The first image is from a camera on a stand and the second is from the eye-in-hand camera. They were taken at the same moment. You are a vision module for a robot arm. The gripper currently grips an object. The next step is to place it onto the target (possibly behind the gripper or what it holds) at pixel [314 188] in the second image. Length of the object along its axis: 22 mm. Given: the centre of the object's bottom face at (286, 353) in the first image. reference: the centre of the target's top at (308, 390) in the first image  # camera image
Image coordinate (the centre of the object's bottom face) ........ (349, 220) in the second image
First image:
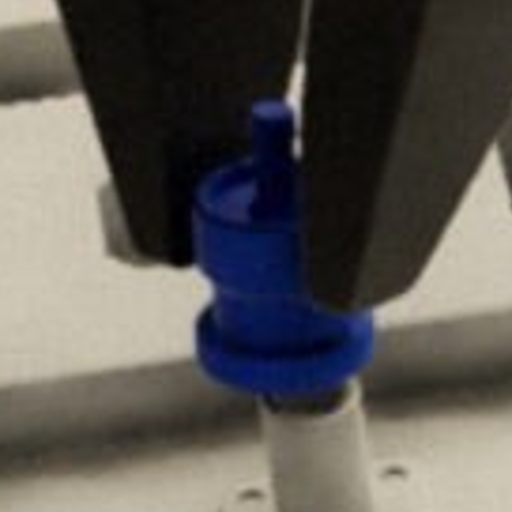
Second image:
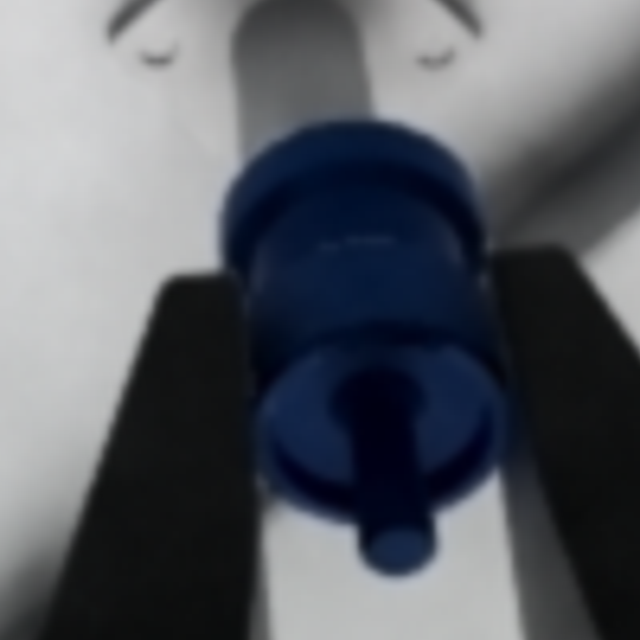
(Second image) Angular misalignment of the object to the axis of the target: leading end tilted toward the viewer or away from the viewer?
toward
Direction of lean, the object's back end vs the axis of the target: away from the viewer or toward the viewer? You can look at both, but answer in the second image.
away
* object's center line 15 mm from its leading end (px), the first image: (276, 190)
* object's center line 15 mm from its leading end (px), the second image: (381, 432)
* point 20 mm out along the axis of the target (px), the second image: (347, 429)
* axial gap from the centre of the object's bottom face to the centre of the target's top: 3.4 mm
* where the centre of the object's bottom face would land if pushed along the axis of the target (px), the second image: (344, 184)
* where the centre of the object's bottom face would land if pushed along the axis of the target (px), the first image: (291, 386)
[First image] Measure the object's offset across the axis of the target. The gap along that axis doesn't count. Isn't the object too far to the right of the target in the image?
No
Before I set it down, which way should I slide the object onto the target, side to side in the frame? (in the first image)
Right
